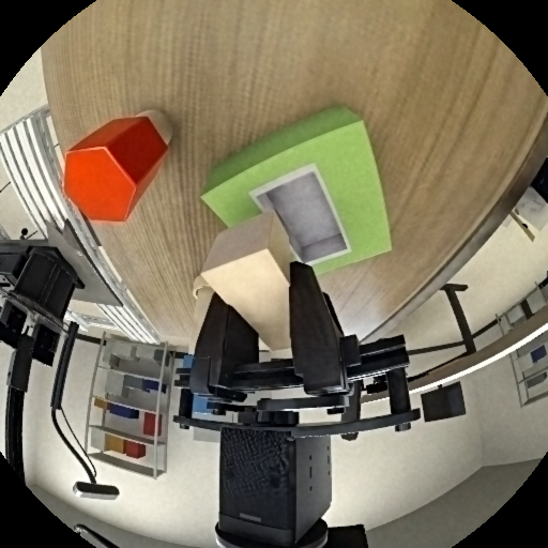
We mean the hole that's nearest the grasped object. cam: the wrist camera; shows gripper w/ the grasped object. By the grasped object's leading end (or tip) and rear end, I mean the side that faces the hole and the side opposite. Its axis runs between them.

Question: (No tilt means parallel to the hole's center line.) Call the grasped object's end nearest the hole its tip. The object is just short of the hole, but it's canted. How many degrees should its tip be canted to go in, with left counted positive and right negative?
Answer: +4°
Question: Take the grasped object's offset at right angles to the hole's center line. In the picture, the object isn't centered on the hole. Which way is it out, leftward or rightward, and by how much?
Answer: Leftward, 21 mm
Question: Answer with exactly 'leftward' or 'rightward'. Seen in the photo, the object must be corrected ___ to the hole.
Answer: rightward
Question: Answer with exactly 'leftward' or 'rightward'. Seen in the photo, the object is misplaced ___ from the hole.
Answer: leftward
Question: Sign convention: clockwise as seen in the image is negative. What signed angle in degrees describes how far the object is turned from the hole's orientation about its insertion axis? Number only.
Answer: -2
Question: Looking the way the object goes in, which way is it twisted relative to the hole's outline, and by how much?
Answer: Clockwise, 2°
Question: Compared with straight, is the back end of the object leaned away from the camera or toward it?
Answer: Toward the camera
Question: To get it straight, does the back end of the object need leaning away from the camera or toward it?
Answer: Away from the camera
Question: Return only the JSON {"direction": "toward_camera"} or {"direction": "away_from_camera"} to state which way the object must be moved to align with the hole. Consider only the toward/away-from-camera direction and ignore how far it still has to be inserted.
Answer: {"direction": "away_from_camera"}
